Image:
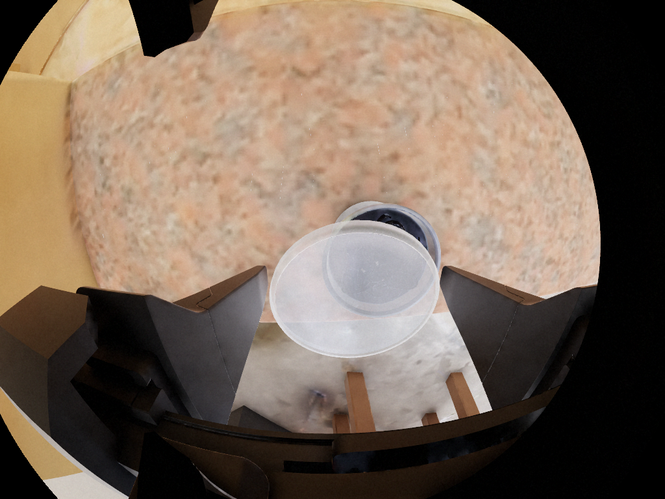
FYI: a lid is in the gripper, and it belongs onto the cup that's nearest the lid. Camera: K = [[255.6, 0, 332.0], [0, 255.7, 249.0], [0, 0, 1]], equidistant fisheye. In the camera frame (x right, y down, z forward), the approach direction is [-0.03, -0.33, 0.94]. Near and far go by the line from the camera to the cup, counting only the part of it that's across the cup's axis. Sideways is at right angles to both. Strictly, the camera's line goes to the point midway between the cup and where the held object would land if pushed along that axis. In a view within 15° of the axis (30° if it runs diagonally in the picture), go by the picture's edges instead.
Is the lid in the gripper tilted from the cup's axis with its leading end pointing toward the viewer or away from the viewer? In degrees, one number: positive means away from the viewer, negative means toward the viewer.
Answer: -10
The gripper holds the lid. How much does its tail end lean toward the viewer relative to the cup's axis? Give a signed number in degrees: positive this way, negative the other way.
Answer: -10
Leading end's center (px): [355, 298]
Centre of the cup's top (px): [384, 266]
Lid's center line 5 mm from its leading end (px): [356, 305]
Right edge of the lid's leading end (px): [435, 270]
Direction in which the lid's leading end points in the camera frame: [-0.02, -0.50, 0.87]
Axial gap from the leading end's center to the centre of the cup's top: 38 mm
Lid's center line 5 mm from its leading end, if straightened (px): [356, 303]
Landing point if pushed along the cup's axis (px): [348, 267]
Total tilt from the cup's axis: 11°
